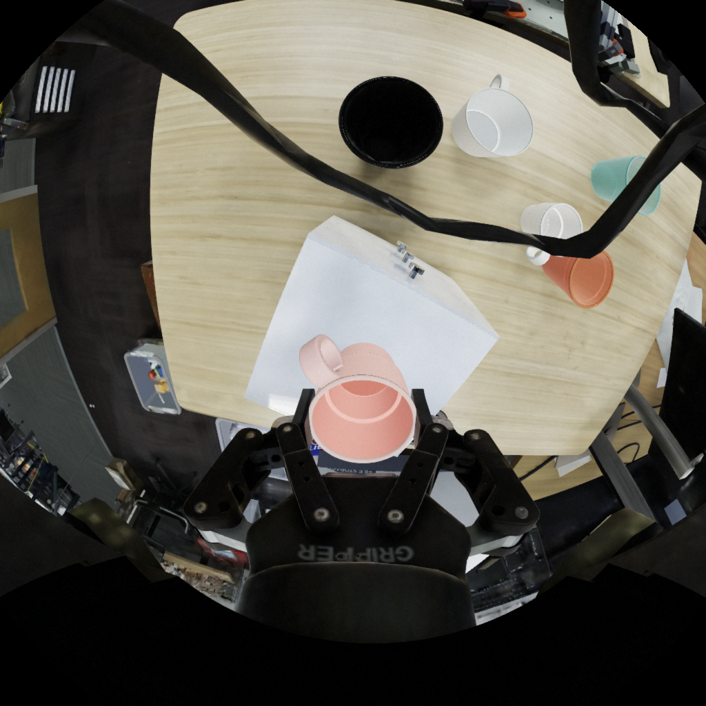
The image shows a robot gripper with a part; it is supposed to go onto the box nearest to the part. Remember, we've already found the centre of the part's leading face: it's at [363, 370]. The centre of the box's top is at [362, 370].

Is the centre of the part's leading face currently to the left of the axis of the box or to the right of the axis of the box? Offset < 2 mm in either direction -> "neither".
neither
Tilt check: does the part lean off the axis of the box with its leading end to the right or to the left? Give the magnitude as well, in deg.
0°
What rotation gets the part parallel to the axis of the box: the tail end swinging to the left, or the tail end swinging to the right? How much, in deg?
0°
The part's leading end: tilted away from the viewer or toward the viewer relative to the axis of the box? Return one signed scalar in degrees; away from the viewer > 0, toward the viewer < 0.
7
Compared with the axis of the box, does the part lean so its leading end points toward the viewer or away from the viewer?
Away
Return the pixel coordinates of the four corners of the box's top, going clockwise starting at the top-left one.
[308, 232], [500, 337], [397, 457], [243, 397]
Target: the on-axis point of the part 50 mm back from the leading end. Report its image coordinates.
[362, 408]
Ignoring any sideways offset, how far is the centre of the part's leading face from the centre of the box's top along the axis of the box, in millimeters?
16.0 mm
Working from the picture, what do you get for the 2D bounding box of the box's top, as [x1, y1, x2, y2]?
[243, 232, 500, 457]
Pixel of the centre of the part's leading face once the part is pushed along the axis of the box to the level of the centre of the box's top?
[364, 359]
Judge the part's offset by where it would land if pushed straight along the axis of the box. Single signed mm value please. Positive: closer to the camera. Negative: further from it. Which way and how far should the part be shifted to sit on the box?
-10.9
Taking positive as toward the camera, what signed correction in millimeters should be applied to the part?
-10.9 mm
